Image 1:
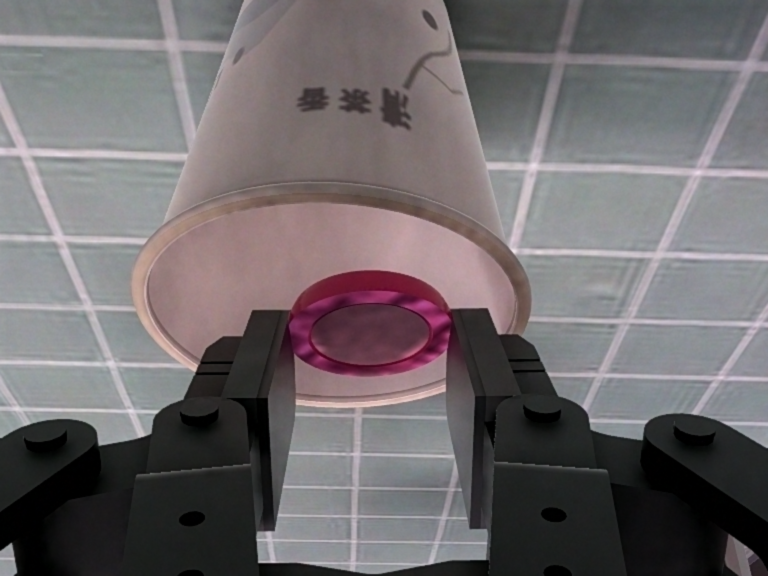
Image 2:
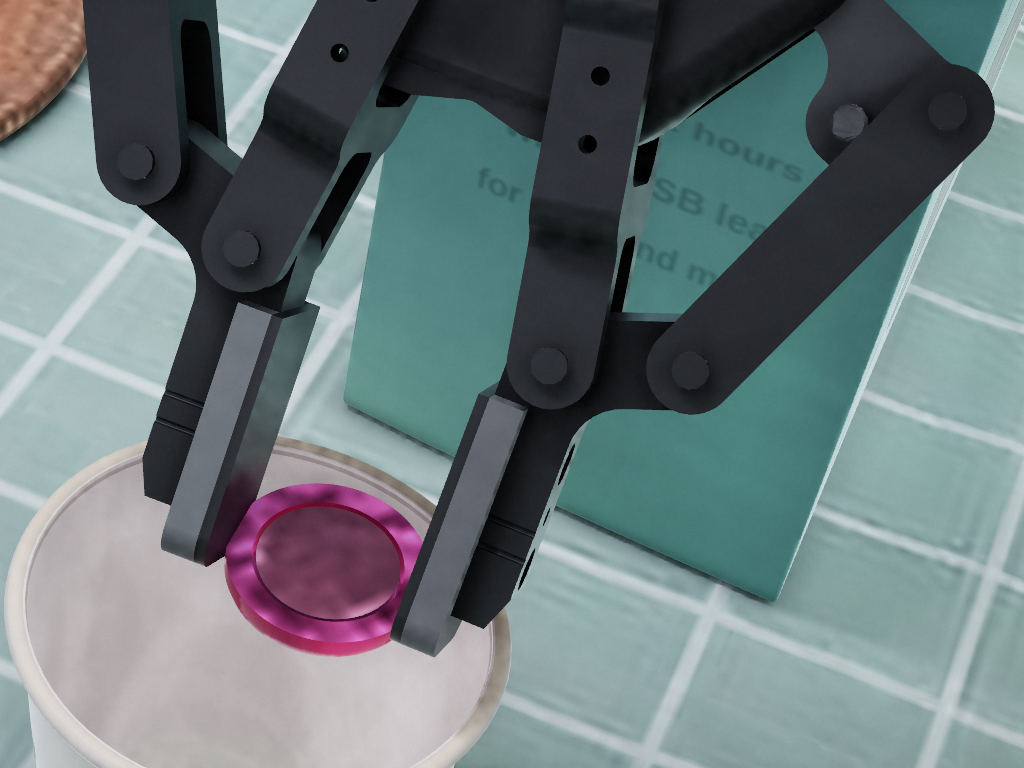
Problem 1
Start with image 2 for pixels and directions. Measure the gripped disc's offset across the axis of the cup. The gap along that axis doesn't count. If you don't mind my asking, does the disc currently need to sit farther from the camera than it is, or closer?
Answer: closer
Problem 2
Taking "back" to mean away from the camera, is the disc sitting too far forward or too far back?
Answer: too far back
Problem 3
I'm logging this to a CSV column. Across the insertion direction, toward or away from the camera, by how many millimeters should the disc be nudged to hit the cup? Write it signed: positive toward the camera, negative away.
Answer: 3.6
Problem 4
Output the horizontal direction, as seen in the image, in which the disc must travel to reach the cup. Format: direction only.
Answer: left
